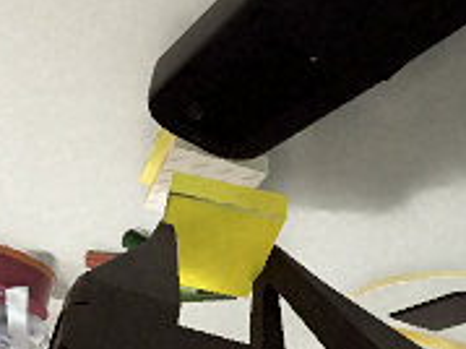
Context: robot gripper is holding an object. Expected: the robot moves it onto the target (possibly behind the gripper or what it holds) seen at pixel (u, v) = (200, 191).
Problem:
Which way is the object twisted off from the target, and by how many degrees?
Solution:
Counterclockwise, 8.7°

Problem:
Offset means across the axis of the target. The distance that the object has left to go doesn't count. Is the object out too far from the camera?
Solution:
No

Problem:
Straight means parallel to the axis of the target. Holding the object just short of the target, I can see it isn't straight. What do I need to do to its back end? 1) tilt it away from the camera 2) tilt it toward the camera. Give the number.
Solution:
1

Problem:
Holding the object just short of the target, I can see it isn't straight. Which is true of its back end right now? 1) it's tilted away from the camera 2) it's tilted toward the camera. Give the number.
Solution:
2

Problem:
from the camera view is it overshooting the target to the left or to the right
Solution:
to the right

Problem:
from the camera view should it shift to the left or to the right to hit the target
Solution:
to the left

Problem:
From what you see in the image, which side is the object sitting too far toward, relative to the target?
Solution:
The right

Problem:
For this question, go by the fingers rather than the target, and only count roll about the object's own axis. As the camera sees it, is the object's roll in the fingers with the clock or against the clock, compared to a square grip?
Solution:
against the clock

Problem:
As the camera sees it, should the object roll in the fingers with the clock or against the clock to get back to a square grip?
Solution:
with the clock
